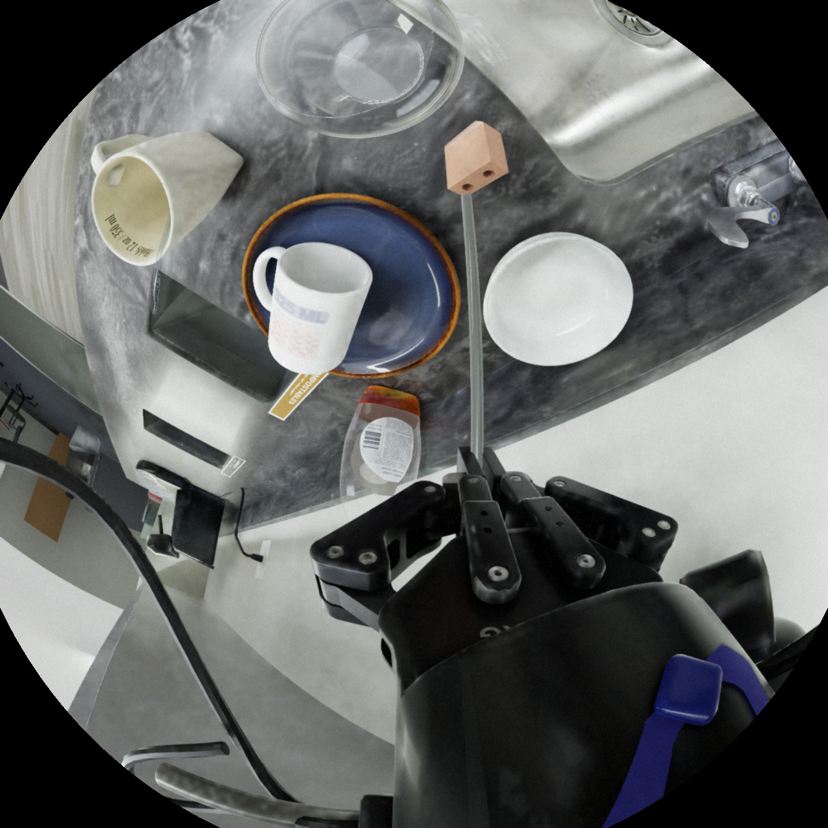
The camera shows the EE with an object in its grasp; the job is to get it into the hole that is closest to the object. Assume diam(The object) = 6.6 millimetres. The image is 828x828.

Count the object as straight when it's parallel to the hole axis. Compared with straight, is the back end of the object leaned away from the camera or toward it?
Toward the camera
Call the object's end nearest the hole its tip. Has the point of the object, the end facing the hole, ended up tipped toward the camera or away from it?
Away from it
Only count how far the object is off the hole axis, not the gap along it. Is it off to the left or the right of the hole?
left
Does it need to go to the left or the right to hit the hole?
right
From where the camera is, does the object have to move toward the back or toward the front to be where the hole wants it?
front
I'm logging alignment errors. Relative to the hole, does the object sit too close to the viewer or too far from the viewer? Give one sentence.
It sits too far from the viewer.
